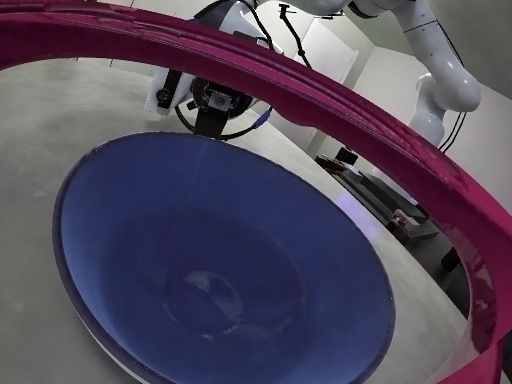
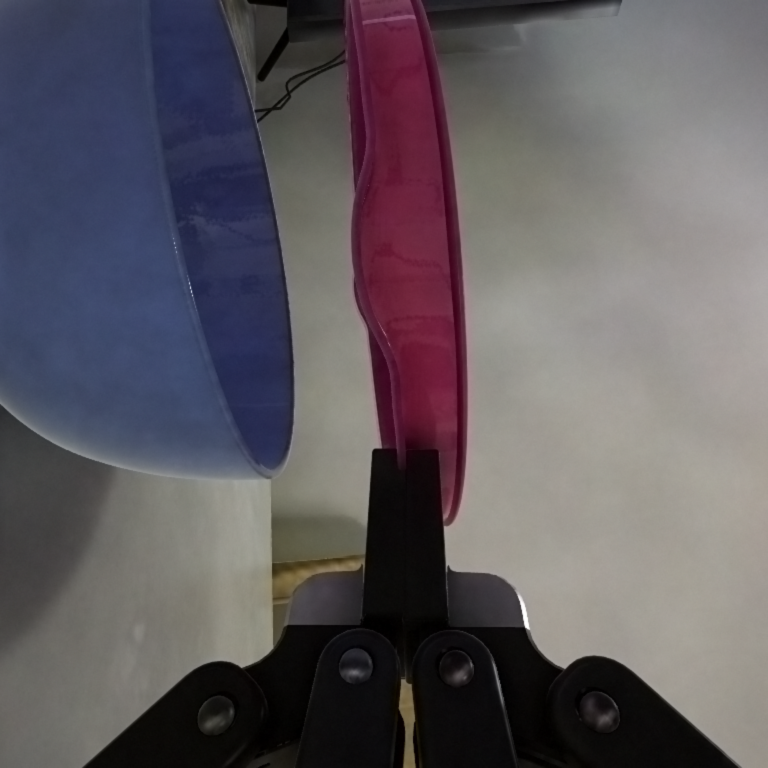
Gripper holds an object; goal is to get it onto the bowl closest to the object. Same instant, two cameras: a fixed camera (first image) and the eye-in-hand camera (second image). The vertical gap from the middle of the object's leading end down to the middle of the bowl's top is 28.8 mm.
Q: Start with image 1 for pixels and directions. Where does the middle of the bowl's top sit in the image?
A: [256, 210]
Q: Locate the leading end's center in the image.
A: [236, 128]
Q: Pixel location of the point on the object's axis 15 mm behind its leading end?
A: [253, 87]
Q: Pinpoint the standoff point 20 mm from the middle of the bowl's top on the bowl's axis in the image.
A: [278, 170]
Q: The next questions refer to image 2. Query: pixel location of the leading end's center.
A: [351, 284]
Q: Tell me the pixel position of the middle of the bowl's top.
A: [250, 234]
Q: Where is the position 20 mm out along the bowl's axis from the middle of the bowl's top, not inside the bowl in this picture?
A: [315, 227]
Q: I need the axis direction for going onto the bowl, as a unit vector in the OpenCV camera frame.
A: [-0.99, 0.13, -0.03]
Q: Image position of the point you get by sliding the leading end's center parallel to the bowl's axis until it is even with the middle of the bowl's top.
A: [265, 295]
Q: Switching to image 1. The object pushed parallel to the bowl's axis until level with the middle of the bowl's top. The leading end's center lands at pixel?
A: [207, 195]
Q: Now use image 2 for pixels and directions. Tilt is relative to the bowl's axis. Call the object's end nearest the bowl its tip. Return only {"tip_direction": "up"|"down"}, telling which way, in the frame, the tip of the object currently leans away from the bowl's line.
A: {"tip_direction": "up"}
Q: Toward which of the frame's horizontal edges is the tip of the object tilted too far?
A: Toward the top edge
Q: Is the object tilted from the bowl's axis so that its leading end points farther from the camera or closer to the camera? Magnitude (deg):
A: 0.4° closer
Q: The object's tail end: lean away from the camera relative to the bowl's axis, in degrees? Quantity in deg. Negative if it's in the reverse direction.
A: 0.4
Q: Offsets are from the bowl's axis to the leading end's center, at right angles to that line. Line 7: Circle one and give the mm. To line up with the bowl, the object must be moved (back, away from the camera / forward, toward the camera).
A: Forward, toward the camera, 8.5 mm
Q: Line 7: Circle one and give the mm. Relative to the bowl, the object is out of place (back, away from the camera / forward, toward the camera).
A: Back, away from the camera, 8.5 mm
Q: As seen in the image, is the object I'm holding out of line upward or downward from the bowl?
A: downward
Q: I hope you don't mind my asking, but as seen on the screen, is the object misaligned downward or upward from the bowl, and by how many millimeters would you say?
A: Downward, 19.1 mm
